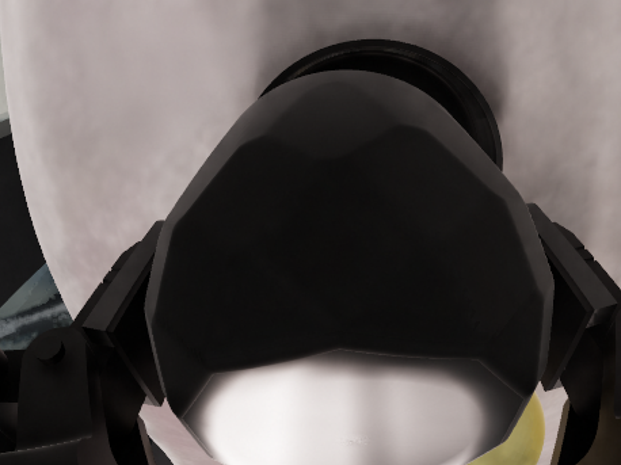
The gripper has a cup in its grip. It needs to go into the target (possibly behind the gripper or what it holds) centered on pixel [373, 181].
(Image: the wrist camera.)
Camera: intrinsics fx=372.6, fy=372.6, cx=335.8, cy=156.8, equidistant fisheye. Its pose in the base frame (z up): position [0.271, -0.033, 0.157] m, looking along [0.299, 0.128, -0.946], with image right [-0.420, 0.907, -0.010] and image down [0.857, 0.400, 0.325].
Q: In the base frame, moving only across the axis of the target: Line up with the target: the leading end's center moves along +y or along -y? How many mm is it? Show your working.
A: Move right ≈ 8.6 mm, along [-0.53, 0.85, 0.00]
Move farther from the camera ≈ -2.7 mm, along [0.85, 0.53, 0.00]
y: 8.6 × 0.85 + -2.7 × 0.53 = 5.9 mm
Answer: +y, 5.9 mm

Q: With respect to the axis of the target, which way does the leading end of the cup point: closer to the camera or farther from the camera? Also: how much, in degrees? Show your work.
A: Leading end at (345, 208)
50 mm back along its center line: (351, 353)
If it were straight, that would be at (349, 345)
The difference has a component of 8.6 px farther from the camera
At about 3.91 px/mm, that's 8.6 / 3.91 = 2.2 mm
Its back end leans asin(2.2 / 50) = 3° that way, so its leading end points closer to the camera
Answer: closer, 3 degrees

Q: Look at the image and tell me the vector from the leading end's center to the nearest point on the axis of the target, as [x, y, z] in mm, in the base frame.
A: [-6.9, 5.9, 0.0]

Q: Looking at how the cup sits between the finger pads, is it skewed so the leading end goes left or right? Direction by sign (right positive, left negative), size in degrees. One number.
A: 0

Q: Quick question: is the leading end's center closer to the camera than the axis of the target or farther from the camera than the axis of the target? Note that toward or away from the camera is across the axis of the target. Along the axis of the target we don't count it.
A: farther

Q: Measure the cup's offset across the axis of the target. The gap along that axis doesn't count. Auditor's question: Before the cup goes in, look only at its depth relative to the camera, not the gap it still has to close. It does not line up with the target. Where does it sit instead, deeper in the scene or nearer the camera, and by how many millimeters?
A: Deeper in the scene, 2.7 mm

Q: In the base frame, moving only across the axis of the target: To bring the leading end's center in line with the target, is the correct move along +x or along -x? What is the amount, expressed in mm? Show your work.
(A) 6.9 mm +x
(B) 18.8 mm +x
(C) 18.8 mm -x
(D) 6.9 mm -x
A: Move right ≈ 8.6 mm, along [-0.53, 0.85, 0.00]
Move farther from the camera ≈ -2.7 mm, along [0.85, 0.53, 0.00]
x: 8.6 × -0.53 + -2.7 × 0.85 = -6.9 mm
Answer: D

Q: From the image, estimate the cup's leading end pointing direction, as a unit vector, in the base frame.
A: [-0.04, -0.02, -1.00]
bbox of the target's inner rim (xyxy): [243, 46, 496, 284]
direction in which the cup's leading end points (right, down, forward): [0.00, -0.37, 0.93]
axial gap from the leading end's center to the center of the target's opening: 10.1 mm
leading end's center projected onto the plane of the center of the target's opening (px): (345, 192)
